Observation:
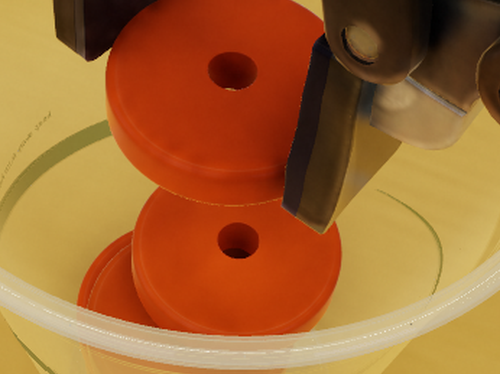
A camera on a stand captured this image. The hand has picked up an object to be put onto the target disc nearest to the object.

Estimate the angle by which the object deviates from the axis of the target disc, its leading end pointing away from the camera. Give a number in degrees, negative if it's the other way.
0
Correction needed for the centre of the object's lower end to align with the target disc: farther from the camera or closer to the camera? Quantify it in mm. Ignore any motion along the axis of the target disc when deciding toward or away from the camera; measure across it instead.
closer, 2.4 mm
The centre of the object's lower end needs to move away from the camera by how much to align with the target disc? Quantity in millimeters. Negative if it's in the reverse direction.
-2.4
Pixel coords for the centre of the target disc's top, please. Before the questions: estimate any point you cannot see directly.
[238, 240]
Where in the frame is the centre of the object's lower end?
[228, 107]
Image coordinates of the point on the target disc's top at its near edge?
[228, 336]
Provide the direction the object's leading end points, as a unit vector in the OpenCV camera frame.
[-0.09, 0.65, 0.76]
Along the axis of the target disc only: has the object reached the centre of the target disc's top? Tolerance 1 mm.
no
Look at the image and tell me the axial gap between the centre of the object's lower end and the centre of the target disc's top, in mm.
34.9 mm
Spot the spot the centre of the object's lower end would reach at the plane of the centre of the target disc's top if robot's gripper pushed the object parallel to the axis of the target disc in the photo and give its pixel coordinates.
[216, 225]
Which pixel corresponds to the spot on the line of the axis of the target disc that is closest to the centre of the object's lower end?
[253, 123]
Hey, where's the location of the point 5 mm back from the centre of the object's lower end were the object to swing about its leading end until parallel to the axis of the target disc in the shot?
[230, 87]
